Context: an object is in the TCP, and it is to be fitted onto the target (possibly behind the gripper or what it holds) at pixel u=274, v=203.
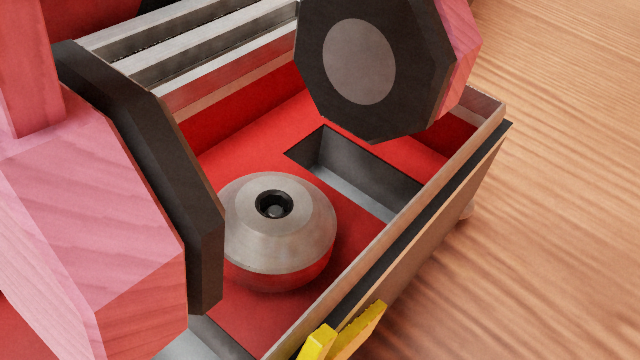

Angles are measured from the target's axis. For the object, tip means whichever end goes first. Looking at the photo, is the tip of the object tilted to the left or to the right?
To the left.
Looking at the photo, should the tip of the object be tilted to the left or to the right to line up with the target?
To the right.
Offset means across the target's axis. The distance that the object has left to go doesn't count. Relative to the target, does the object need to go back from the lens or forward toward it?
Back from the lens, 11 mm.
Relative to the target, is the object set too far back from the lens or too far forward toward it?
Too far forward toward the lens, 11 mm.
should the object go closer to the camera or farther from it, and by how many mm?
farther from the camera, 11 mm
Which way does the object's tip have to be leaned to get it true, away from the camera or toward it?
Away
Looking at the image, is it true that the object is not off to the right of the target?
Yes
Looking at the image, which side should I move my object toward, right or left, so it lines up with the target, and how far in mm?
Right, 3 mm
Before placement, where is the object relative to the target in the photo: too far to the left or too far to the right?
It's too far to the left.
